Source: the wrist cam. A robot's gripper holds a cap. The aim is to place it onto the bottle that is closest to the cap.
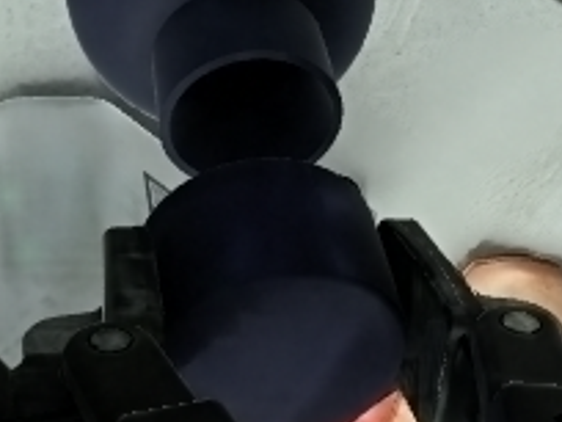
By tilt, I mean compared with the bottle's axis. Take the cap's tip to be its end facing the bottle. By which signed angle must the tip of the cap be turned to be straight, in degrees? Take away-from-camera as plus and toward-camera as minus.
-6°

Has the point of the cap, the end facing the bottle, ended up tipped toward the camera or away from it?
Away from it

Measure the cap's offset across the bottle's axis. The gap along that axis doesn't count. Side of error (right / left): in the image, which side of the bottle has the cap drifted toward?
Left

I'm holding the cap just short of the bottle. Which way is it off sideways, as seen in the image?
Left.
